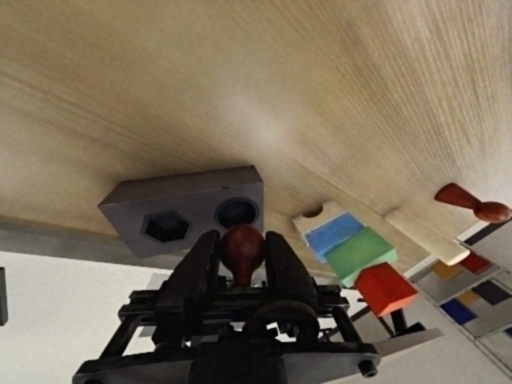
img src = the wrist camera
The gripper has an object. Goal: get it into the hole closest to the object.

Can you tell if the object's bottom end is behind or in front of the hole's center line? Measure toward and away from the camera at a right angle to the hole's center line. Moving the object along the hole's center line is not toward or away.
in front
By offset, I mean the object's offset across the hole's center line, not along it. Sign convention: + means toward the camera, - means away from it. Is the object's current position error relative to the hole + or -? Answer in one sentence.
The error is +.
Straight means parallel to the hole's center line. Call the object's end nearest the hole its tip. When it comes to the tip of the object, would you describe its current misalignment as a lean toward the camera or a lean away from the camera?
Away
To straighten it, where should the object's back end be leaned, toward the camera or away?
It should be leaned away from the camera.
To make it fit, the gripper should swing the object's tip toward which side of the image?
Left
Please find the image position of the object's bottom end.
[243, 239]
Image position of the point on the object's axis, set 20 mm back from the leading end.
[242, 260]
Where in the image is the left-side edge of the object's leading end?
[223, 242]
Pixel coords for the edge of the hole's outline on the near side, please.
[234, 201]
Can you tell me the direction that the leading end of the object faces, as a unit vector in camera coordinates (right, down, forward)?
[-0.07, -0.38, 0.92]
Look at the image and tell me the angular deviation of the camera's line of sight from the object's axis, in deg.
40
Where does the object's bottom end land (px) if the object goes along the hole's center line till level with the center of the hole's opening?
[237, 213]
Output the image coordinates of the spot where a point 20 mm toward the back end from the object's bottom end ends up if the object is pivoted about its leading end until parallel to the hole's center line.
[248, 263]
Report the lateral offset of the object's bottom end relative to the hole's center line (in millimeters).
3
